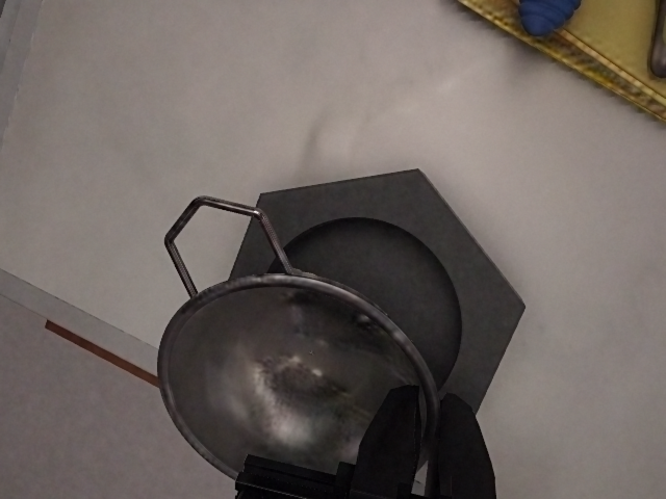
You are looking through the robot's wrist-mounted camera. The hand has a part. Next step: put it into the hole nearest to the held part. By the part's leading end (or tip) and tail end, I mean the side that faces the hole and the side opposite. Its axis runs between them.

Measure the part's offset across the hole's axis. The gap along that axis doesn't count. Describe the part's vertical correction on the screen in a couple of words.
Move it up

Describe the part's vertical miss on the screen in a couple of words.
Too far down

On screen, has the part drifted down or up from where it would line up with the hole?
Down

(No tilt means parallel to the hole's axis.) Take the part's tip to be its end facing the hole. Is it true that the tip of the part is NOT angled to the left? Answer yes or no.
no

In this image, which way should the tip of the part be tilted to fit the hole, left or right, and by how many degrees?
Right, 2 degrees

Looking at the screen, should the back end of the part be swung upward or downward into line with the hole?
upward

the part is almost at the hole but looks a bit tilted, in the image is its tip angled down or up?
its tip is angled up.

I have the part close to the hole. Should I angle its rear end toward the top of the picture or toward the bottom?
Top

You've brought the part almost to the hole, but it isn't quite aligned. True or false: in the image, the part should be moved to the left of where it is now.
False

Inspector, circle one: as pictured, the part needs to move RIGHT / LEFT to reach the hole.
Right
